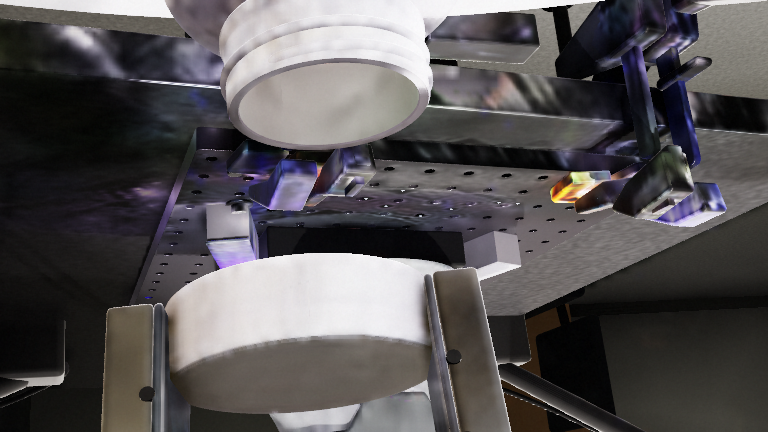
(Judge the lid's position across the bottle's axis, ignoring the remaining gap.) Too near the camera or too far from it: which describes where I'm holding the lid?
Too near the camera.
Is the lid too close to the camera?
Yes.
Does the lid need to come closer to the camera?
No.
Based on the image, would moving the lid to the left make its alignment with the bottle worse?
Yes
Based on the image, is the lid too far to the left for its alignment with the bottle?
Yes
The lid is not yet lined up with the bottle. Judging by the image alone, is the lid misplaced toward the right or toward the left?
Toward the left
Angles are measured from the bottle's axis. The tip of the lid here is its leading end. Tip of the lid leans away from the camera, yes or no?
Yes
